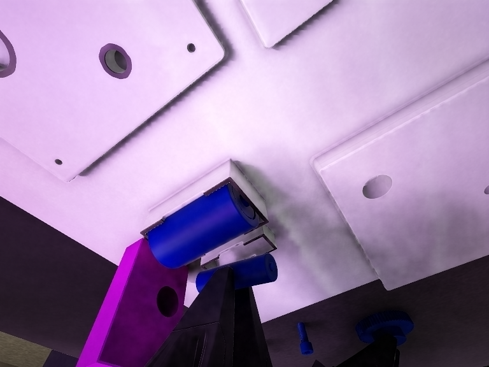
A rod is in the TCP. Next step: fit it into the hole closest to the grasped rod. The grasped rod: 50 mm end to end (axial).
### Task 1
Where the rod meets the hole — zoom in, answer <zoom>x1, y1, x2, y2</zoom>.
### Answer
<zoom>120, 190, 290, 360</zoom>
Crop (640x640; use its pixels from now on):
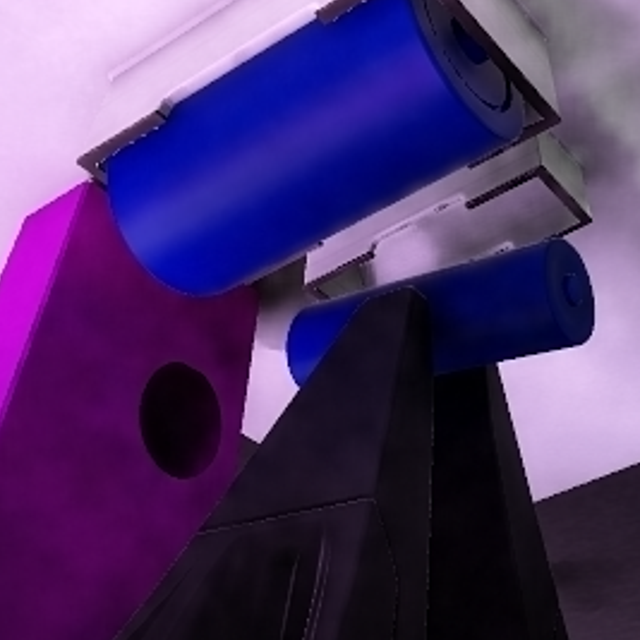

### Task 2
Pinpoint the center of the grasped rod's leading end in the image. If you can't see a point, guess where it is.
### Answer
[314, 350]

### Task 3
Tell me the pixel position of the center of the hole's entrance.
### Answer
[182, 418]

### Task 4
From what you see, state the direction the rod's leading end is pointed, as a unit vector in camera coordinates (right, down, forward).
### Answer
[-0.81, 0.37, 0.44]

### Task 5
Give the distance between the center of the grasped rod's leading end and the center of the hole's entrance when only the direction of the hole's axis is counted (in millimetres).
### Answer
30.3 mm

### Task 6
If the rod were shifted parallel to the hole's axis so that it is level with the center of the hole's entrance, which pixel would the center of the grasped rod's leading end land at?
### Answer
[182, 414]

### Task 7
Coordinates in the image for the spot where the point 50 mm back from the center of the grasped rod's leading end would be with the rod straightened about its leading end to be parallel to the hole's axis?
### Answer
[569, 227]

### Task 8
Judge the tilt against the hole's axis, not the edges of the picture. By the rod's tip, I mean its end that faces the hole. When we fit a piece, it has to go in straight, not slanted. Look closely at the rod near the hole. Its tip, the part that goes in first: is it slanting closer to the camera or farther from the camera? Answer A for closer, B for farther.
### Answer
B

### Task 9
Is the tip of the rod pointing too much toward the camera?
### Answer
No

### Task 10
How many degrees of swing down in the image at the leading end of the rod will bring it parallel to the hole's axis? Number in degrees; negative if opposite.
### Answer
8.8

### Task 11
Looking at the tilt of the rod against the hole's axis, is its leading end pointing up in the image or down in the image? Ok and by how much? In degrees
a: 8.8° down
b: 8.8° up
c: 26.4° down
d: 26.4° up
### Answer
b
